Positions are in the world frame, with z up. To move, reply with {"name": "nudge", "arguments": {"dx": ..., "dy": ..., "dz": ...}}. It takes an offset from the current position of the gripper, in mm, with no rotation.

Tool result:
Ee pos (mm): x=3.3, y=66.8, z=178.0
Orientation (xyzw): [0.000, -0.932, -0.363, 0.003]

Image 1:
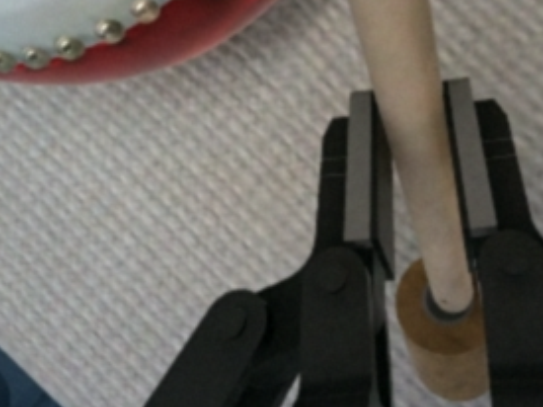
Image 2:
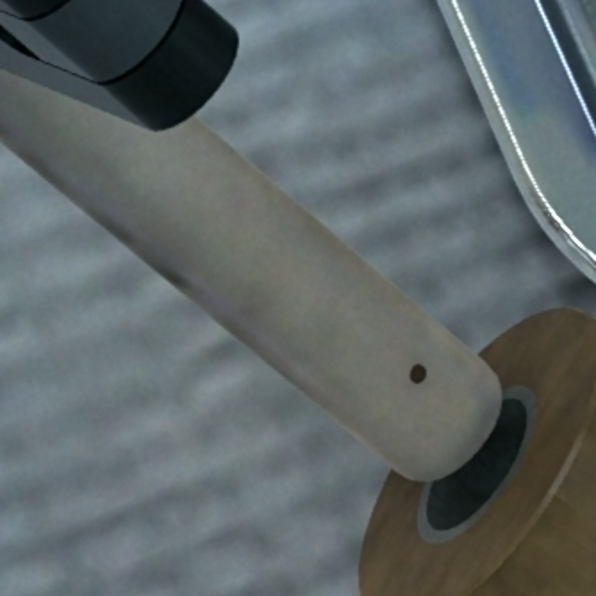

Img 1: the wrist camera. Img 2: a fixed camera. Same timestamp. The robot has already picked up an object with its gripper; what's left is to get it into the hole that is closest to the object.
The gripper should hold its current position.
{"name": "nudge", "arguments": {"dx": 0.0, "dy": 0.0, "dz": 0.0}}
